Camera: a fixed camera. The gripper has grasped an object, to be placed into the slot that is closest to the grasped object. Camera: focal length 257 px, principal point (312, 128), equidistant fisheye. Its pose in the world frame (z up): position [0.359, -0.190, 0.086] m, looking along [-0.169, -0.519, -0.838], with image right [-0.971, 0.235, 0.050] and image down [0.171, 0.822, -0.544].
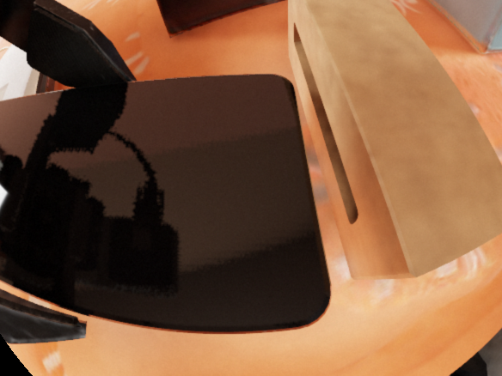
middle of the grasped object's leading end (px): (308, 173)
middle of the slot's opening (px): (317, 102)
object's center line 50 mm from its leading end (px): (123, 179)
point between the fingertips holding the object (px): (105, 184)
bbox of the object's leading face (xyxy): [292, 77, 338, 307]
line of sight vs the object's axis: 79.5°
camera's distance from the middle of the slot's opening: 8.0 cm
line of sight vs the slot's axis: 78.2°
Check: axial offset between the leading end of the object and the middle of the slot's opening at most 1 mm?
no
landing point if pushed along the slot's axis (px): (339, 167)
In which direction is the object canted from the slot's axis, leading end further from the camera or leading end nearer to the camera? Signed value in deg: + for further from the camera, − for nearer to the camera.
2.3
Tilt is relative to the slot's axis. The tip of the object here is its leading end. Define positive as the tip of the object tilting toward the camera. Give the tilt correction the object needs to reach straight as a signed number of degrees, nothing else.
2.3
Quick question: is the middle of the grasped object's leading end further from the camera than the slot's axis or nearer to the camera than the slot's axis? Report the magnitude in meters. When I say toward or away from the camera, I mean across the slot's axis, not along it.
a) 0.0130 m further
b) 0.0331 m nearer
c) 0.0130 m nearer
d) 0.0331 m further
c
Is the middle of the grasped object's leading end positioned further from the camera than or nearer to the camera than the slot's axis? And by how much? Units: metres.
nearer, 0.0130 m
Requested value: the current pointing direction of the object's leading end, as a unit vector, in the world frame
[-0.99, 0.09, -0.10]
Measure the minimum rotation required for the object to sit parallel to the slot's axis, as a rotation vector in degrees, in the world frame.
[0, 6, 5]
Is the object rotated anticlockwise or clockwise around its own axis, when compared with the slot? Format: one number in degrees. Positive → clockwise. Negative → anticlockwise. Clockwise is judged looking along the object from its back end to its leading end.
-6.1
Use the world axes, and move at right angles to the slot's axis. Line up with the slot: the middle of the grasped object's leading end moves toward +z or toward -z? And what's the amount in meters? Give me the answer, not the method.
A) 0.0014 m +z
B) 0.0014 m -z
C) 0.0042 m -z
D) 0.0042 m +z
B
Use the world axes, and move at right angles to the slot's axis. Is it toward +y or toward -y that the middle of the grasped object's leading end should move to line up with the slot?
-y
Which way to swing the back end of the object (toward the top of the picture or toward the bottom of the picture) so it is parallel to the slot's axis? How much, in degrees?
down, 7.4°
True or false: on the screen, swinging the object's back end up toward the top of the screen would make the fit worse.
True
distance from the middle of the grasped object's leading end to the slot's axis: 0.0233 m
